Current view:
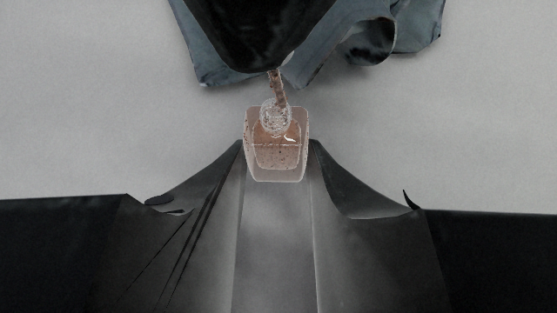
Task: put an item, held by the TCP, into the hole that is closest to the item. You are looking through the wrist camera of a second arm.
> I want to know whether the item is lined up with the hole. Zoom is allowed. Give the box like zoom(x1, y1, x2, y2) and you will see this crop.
zoom(230, 50, 330, 150)
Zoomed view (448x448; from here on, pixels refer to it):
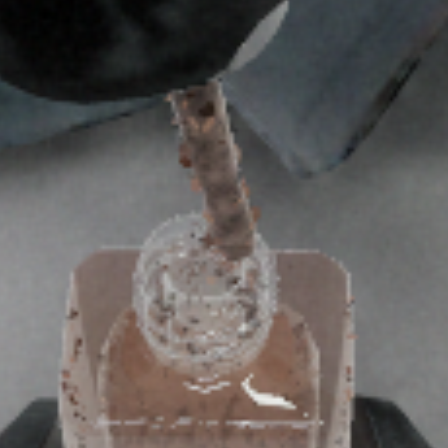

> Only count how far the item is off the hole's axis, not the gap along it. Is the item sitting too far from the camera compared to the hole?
No

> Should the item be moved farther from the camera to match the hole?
Yes
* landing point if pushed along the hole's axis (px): (233, 268)
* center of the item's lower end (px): (233, 247)
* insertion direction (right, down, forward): [0.00, 0.45, 0.89]

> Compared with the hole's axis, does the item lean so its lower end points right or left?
right
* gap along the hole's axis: 2.8 mm
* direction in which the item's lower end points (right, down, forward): [0.17, 0.45, 0.88]
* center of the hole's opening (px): (204, 262)
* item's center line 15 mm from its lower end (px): (197, 116)
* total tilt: 10°
